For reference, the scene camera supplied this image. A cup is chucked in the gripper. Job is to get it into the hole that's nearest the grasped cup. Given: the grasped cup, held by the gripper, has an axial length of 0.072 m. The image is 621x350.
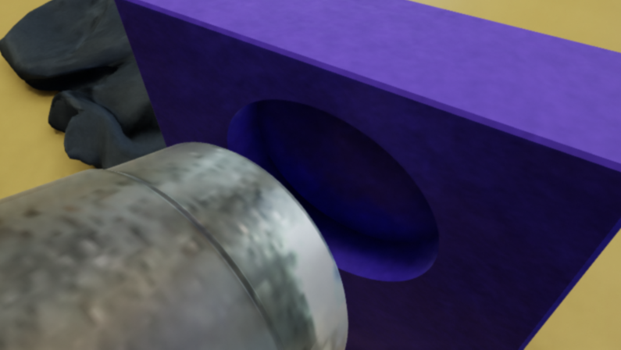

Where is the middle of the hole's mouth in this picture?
[320, 198]

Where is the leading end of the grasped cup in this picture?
[237, 262]

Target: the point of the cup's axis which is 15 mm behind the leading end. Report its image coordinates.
[177, 314]

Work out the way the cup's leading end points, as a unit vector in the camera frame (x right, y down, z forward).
[0.61, -0.36, 0.70]

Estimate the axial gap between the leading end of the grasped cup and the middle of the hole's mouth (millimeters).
23.8

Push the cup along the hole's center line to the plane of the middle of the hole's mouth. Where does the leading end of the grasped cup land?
[305, 174]

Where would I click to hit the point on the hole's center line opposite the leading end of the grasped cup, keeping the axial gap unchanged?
[256, 286]

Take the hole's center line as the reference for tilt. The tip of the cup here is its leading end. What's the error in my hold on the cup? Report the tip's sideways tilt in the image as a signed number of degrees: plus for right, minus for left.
9.1°

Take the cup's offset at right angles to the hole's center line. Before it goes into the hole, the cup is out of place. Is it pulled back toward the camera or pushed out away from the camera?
Pulled back

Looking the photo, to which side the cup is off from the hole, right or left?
Left

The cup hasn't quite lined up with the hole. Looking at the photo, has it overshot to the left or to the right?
It has overshot to the left.

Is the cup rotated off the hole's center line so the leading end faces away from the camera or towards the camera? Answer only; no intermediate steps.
Away

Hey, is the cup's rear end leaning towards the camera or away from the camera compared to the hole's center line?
Towards

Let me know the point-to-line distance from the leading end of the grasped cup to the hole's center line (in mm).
6.8
